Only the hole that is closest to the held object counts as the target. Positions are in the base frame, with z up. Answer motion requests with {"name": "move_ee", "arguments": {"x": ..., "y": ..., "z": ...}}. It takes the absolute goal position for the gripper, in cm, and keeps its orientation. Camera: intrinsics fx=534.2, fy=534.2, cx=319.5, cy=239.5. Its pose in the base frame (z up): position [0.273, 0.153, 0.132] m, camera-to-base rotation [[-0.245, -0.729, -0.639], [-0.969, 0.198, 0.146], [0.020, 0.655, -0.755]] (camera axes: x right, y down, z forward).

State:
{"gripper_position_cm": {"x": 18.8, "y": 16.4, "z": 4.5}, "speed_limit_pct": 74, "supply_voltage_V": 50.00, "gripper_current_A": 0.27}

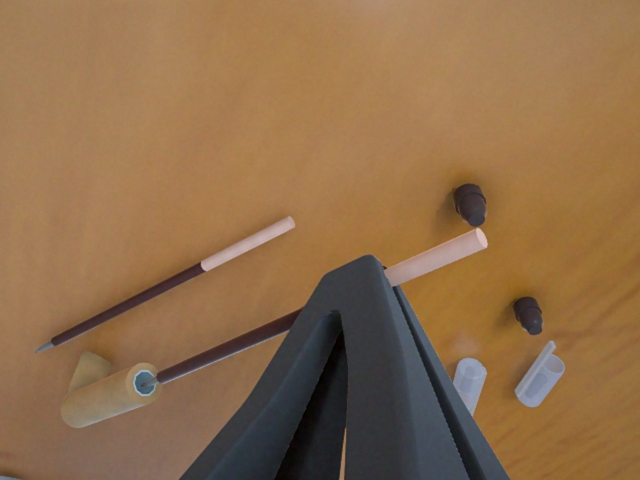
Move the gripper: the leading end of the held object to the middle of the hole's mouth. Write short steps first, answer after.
Now at {"x": 18.8, "y": 16.4, "z": 4.5}
Move by {"x": -0.1, "y": 0.0, "z": -0.2}
x: 18.8 - 0.1 = 18.7
y: 16.4 + 0.0 = 16.4
z: 4.5 - 0.2 = 4.3
So: {"name": "move_ee", "arguments": {"x": 18.7, "y": 16.4, "z": 4.3}}
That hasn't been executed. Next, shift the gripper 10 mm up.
{"name": "move_ee", "arguments": {"x": 18.8, "y": 16.4, "z": 5.5}}
